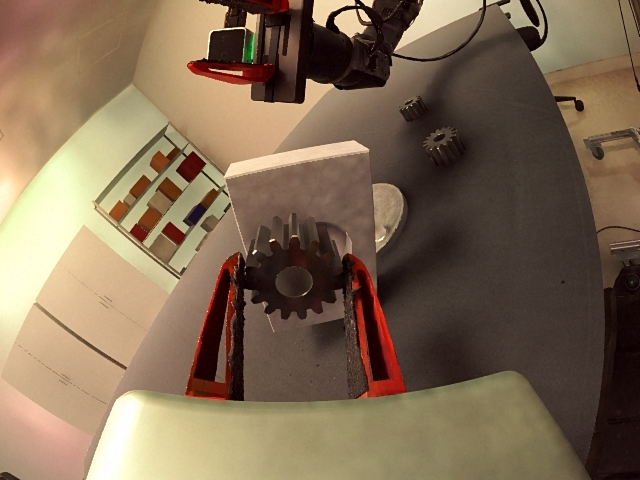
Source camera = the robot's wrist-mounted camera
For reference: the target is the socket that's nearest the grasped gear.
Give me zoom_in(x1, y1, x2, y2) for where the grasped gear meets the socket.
zoom_in(170, 80, 420, 330)
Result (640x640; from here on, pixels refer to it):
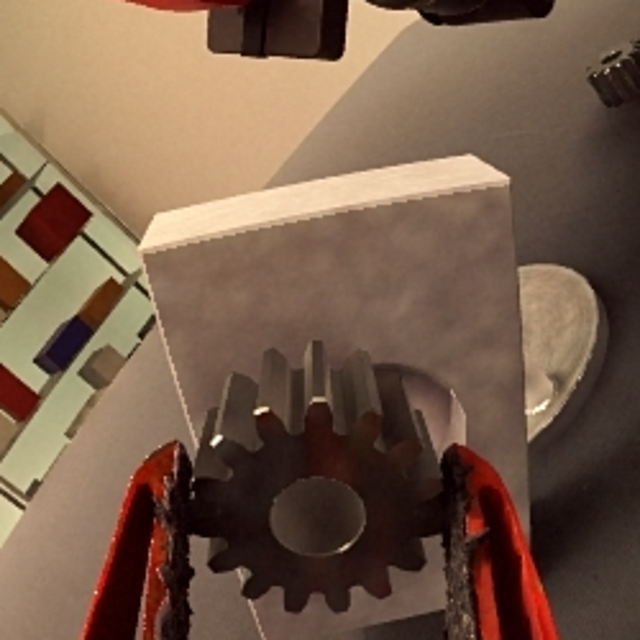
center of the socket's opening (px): [380, 443]
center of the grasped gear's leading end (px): [314, 444]
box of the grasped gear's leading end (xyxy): [204, 339, 423, 533]
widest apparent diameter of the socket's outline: 176 px
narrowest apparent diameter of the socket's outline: 148 px
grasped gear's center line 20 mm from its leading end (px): [316, 501]
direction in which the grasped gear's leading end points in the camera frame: [-0.10, -0.44, 0.89]
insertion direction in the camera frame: [-0.17, -0.48, 0.86]
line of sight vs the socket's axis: 33°
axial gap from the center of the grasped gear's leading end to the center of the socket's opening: 38 mm
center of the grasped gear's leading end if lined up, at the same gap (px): [410, 537]
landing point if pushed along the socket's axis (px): [301, 359]

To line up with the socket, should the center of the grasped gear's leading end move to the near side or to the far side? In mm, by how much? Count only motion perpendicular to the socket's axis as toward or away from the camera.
far side, 28 mm

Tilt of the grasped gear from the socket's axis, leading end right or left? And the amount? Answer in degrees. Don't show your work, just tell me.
right, 3°
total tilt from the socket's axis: 5°
